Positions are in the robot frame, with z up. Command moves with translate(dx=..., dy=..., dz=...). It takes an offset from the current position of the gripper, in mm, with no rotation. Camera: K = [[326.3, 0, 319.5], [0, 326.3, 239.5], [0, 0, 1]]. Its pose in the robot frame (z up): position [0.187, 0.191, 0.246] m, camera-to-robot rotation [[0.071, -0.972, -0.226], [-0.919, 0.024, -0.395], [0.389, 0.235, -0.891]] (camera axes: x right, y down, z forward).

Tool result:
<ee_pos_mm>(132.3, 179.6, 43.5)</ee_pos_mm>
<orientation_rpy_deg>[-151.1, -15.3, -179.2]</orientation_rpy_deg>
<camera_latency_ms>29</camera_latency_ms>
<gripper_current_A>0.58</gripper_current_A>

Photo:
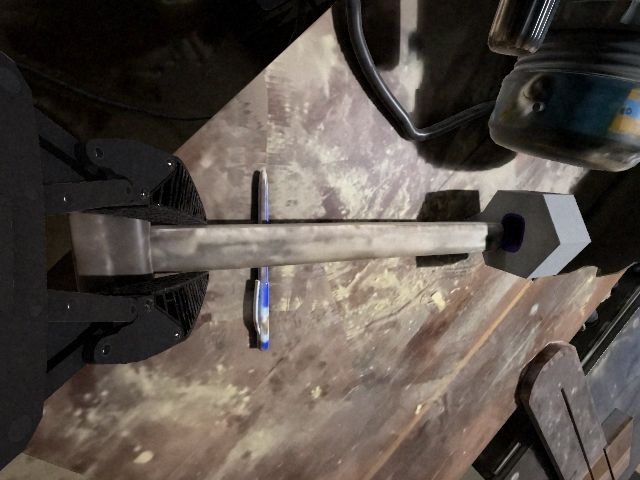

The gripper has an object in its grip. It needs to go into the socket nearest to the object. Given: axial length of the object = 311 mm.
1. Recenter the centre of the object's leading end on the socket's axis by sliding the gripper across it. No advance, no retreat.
translate(dx=5.7, dy=0.1, dz=11.9)
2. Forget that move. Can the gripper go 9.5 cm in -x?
translate(dx=-95.0, dy=0.0, dz=0.0)
